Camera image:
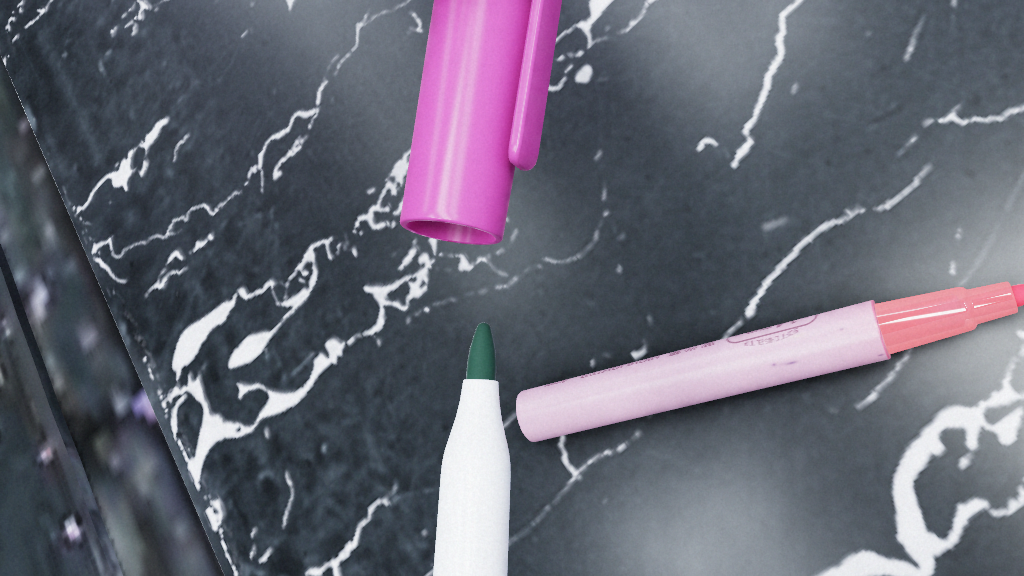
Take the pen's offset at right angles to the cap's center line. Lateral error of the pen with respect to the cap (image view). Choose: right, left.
Right
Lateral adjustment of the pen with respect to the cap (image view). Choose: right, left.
Left
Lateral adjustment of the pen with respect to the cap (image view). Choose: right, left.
Left
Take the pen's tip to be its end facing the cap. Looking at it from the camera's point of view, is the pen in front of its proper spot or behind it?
behind
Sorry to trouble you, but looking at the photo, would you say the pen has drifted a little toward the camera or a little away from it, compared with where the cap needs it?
away
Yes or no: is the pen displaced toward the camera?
No
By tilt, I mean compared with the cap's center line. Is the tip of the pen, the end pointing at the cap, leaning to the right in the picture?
No
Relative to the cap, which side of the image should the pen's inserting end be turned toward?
Right
